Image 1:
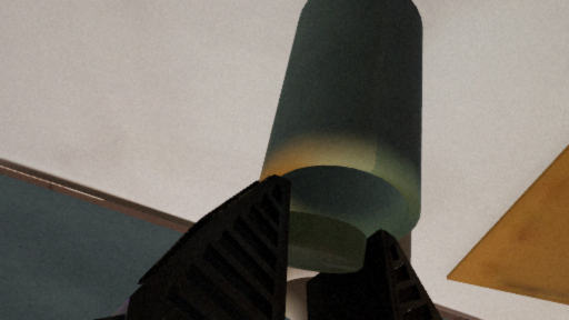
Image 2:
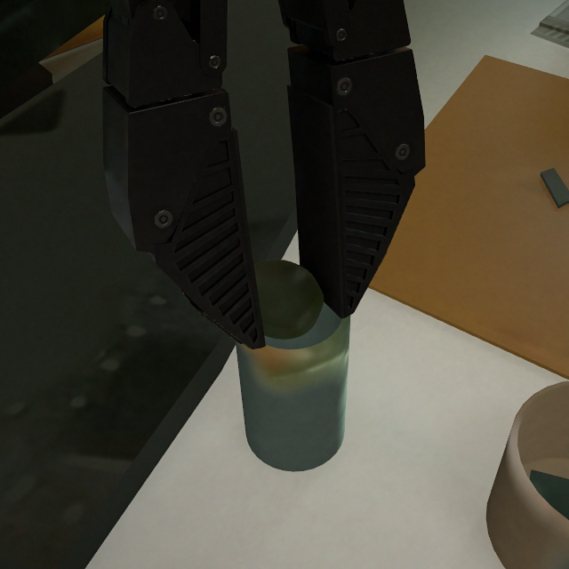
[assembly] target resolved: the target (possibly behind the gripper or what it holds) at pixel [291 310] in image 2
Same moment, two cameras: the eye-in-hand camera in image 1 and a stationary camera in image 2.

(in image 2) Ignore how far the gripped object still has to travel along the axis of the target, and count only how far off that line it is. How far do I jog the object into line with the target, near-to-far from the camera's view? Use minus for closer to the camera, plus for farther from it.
+4 mm
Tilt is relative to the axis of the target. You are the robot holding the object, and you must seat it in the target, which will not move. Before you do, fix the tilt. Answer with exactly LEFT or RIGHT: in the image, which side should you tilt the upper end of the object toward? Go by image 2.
LEFT
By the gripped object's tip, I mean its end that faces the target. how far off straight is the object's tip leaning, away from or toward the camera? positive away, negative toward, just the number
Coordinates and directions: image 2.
+9°
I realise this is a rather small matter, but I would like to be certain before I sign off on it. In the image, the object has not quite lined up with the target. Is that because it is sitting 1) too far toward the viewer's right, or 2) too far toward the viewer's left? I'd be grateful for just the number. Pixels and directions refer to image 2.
2
